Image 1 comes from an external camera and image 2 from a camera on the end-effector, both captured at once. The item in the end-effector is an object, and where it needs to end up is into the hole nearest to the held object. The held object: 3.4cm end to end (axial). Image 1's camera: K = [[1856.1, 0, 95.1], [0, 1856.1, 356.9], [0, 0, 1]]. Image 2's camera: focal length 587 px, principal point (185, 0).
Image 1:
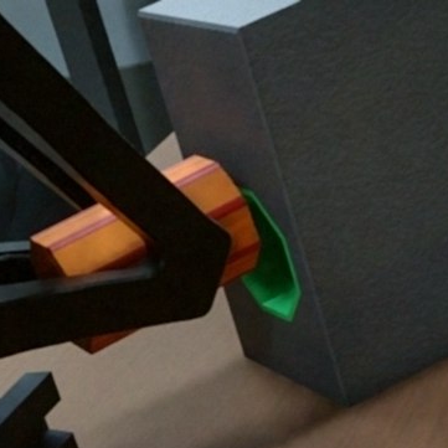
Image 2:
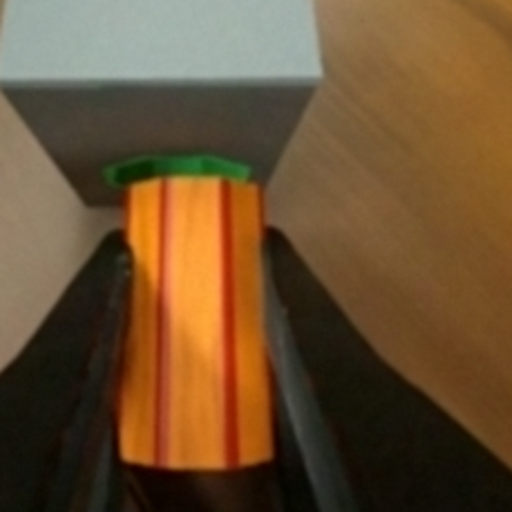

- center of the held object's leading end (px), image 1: (226, 211)
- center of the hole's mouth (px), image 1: (257, 252)
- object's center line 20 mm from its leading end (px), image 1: (129, 261)
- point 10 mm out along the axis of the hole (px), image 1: (210, 274)
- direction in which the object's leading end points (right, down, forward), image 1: [0.86, -0.45, 0.25]
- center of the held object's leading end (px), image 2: (194, 190)
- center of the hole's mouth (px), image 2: (176, 176)
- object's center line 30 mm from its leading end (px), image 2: (195, 415)
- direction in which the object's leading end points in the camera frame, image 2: [0.00, -0.88, 0.47]
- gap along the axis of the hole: 4.8 mm
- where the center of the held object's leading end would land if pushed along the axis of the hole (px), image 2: (194, 160)
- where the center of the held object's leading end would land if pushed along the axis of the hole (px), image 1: (249, 201)
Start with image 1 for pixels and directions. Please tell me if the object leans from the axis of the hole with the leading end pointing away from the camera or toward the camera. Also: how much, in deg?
toward, 1.4 degrees
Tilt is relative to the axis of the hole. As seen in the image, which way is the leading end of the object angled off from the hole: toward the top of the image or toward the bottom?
top
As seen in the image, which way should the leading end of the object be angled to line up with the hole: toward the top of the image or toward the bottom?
bottom
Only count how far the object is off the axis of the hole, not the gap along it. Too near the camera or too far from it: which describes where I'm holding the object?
Too near the camera.
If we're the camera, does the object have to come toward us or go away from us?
away from us
